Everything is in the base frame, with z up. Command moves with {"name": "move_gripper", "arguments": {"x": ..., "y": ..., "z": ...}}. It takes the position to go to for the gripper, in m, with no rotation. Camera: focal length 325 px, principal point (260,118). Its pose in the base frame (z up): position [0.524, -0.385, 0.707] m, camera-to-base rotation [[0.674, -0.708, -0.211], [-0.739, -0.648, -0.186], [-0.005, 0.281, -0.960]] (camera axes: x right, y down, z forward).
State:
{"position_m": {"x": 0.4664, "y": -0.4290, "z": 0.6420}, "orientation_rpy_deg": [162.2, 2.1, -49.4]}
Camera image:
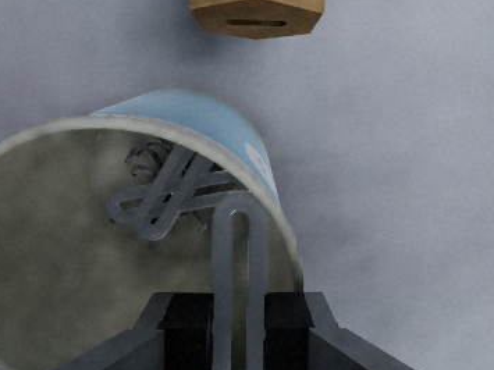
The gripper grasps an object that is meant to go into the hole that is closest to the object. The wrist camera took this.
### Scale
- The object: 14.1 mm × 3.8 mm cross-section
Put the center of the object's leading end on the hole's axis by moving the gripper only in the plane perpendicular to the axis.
{"name": "move_gripper", "arguments": {"x": 0.4683, "y": -0.4309, "z": 0.6425}}
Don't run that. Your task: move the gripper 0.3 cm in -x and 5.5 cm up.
{"name": "move_gripper", "arguments": {"x": 0.4634, "y": -0.4290, "z": 0.6970}}
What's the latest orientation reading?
[162.2, 2.1, -49.4]
